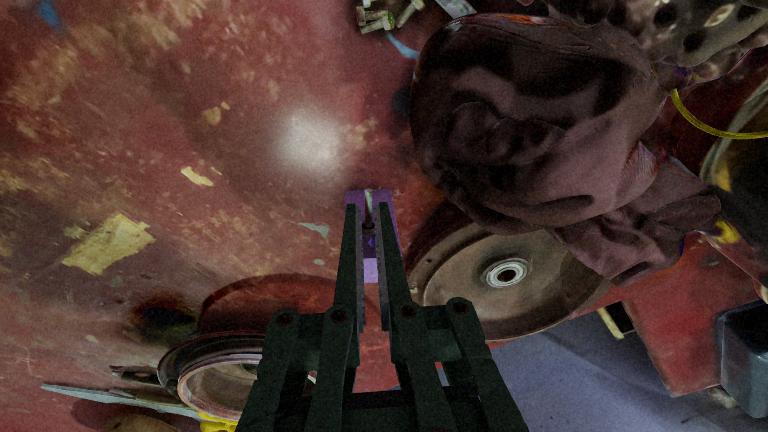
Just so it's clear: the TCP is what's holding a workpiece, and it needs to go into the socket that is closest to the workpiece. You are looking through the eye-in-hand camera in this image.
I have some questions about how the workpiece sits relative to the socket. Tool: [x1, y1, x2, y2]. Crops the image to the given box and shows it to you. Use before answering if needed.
[300, 170, 420, 290]
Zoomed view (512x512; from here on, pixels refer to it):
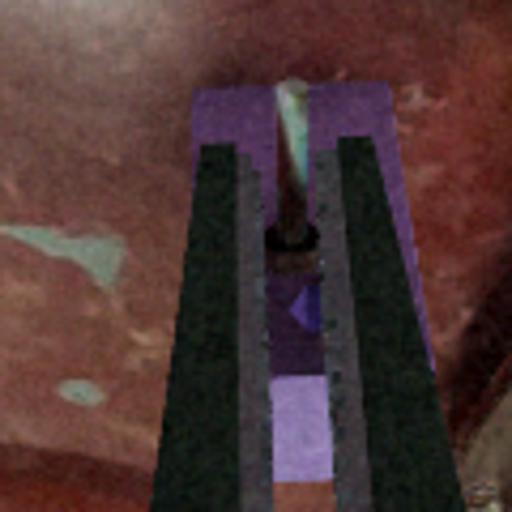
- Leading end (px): (291, 259)
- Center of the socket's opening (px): (324, 307)
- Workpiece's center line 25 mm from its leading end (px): (286, 99)
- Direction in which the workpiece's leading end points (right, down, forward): [0.00, 0.84, 0.55]
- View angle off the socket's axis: 46 deg
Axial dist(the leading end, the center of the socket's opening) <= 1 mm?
No
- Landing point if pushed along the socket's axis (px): (293, 337)
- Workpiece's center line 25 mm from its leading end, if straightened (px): (287, 112)
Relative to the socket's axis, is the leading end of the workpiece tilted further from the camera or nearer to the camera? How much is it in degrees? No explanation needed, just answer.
Nearer, 7 deg
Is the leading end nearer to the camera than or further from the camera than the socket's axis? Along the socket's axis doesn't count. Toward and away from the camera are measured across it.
Nearer
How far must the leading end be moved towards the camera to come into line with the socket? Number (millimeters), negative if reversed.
-6
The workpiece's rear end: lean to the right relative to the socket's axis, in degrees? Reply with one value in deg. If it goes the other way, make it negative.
0
